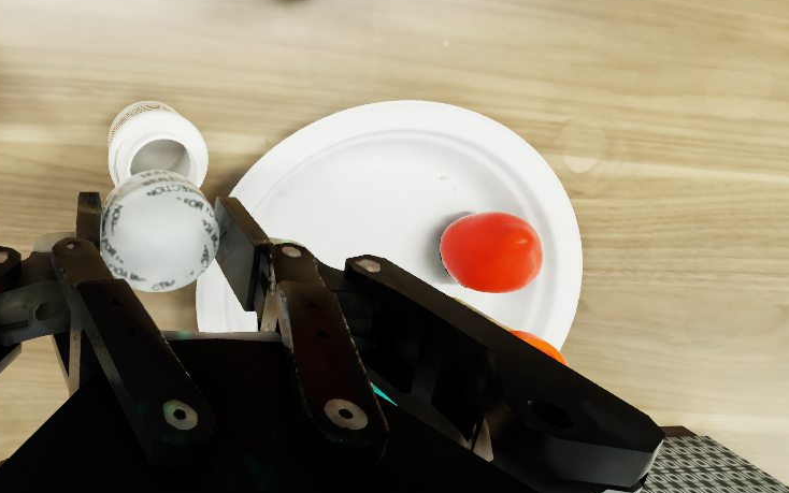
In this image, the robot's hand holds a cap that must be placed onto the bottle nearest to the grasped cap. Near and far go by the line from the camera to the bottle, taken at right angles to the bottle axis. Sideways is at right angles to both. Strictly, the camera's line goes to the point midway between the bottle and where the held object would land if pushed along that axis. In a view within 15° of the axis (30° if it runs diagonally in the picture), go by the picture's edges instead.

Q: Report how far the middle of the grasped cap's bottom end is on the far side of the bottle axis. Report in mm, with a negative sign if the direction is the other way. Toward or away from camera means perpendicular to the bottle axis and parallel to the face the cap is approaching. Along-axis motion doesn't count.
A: 7

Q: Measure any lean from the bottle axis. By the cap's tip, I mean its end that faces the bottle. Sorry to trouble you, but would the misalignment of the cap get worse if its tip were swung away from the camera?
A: No
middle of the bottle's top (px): [163, 172]
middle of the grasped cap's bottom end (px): [153, 219]

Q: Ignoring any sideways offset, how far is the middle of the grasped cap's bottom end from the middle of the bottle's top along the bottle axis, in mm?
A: Hard to tell when looking along the axis: probably 13 to 34 mm. A look from the side would settle it.
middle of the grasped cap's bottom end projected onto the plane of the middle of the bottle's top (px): [146, 195]
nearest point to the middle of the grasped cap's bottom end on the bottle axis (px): [173, 192]
